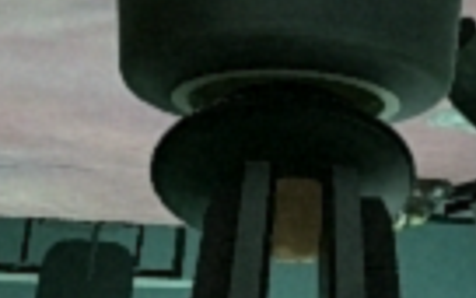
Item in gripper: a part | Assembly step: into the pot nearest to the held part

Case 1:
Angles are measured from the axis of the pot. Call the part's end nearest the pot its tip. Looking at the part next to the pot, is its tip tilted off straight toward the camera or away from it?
Its tip is tilted off away from the camera.
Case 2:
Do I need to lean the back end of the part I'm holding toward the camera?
No.
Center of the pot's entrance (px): (285, 106)
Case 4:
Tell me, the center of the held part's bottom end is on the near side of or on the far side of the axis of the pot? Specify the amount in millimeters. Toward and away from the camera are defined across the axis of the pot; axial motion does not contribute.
Can't tell exactly from this view: somewhere between 14 mm to the near side and 0 mm. A closer look or another angle would help.
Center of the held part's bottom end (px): (284, 137)
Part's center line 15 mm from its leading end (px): (282, 193)
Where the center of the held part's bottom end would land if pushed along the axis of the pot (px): (286, 99)
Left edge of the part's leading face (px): (197, 134)
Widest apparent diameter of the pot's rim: 198 px
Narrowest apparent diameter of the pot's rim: 54 px
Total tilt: 23°
